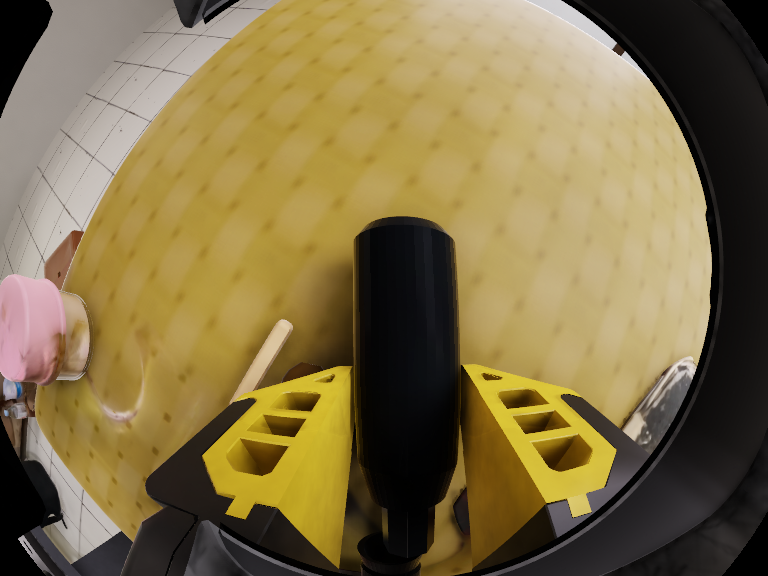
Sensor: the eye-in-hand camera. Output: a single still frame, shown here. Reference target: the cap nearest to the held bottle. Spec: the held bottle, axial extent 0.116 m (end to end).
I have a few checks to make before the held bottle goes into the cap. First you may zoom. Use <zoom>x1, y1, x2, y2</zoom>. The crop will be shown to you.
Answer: <zoom>290, 316, 550, 576</zoom>
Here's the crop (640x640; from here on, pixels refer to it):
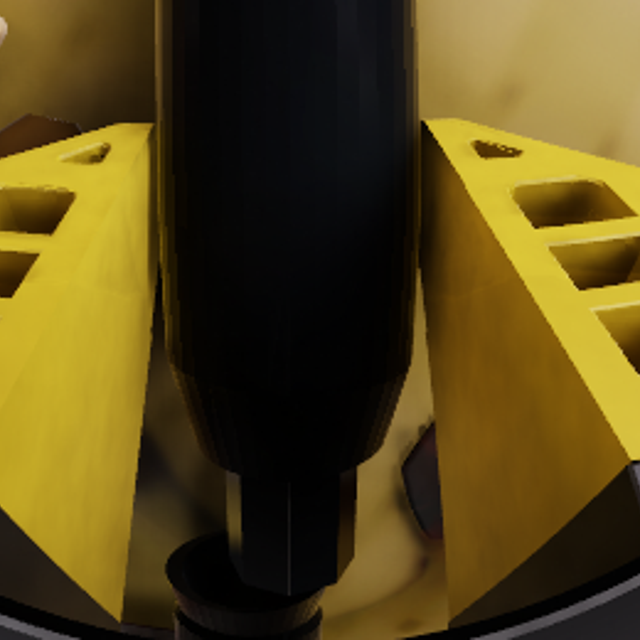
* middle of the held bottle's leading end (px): (291, 559)
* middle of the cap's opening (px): (249, 568)
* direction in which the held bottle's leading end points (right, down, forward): [0.02, 0.99, -0.15]
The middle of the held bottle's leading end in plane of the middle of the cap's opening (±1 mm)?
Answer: no
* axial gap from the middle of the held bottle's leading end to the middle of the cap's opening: 4.4 mm
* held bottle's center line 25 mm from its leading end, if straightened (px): (296, 430)
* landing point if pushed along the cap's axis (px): (290, 578)
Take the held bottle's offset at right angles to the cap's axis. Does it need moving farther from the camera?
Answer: Yes.
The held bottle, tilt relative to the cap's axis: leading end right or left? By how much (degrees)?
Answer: 1 deg right
